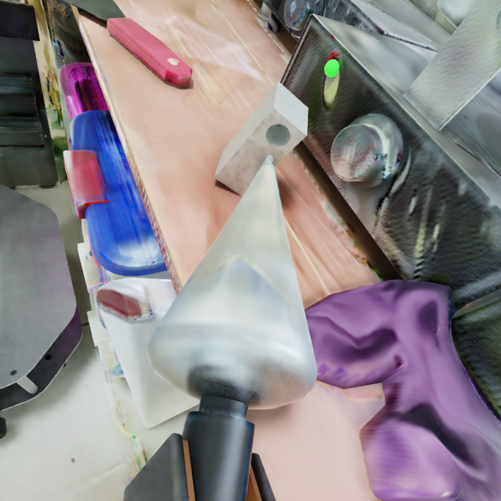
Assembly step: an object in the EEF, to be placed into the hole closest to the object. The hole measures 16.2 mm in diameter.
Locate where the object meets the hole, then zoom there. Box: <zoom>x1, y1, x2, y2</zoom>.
<zoom>190, 100, 310, 220</zoom>
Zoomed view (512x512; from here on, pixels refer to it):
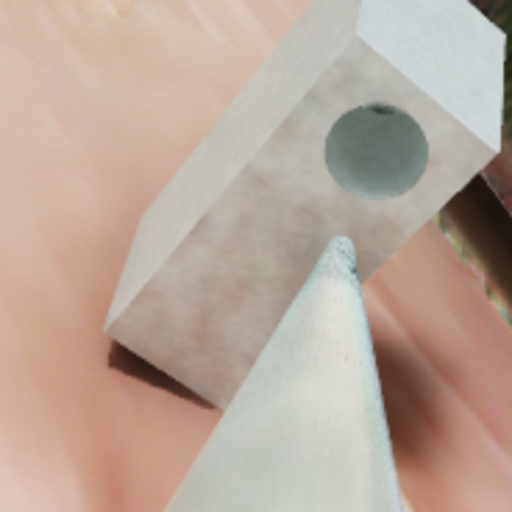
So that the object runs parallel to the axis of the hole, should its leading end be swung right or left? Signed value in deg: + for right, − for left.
-1
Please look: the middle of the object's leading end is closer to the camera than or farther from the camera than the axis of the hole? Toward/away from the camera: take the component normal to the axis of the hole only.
farther
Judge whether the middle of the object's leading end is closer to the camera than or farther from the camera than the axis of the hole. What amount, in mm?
farther, 12.0 mm
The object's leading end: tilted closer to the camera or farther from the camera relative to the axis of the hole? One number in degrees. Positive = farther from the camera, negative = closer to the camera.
0
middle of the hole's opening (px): (376, 153)
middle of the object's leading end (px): (342, 239)
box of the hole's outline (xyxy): [324, 104, 428, 200]
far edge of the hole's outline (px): (368, 199)
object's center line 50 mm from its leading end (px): (302, 456)
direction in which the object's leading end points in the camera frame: [0.15, -0.78, 0.60]
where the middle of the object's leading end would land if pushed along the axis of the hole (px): (346, 217)
